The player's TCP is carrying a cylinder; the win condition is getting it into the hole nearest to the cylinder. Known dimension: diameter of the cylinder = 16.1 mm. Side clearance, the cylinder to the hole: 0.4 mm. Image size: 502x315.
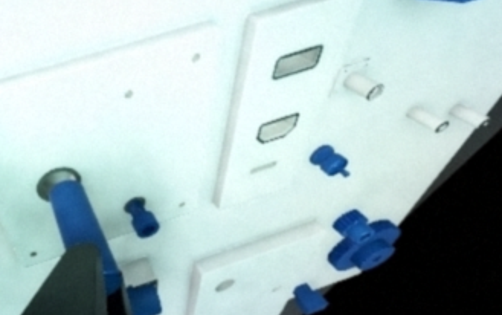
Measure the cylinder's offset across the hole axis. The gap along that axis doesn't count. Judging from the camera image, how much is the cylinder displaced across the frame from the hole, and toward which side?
1.9 mm toward the right

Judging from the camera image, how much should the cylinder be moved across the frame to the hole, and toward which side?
1.9 mm toward the left

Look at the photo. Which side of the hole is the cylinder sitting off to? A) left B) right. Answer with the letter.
B

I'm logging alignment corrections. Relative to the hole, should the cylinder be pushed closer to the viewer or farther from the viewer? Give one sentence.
It should be pushed farther from the viewer.

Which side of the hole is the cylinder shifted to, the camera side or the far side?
The camera side, 5.8 mm.
